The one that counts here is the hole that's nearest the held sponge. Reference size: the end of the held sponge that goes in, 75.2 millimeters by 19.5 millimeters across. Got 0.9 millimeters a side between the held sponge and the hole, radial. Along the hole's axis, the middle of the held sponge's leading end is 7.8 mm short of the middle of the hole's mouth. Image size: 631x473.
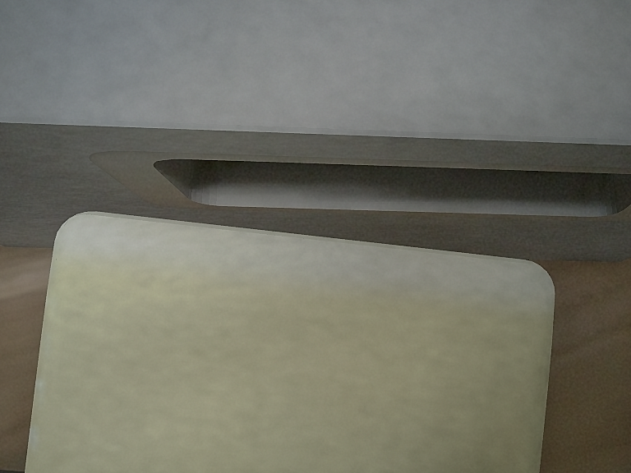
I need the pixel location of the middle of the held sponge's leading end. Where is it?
(322, 237)
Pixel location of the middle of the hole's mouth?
(409, 191)
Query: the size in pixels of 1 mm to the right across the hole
6.4
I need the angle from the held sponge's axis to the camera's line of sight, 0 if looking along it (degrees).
87
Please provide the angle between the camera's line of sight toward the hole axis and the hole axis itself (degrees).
71
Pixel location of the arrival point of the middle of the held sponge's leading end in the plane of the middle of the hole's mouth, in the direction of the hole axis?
(323, 189)
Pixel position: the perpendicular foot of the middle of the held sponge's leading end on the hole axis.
(410, 239)
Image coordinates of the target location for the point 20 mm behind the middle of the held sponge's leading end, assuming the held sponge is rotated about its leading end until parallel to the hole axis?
(321, 370)
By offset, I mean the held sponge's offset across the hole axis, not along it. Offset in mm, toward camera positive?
1.5 mm
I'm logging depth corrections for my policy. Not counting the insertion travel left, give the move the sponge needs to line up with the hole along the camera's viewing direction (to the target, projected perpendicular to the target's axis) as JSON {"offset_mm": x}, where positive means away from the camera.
{"offset_mm": 1.5}
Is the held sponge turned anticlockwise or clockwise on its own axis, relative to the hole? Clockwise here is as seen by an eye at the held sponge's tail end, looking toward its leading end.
Clockwise
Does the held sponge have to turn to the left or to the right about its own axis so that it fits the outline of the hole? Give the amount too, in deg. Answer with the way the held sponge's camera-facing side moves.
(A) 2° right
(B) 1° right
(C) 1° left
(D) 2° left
D
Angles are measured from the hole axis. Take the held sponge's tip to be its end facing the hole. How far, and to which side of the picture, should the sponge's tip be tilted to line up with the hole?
7° to the left
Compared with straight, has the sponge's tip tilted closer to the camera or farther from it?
Closer to the camera.
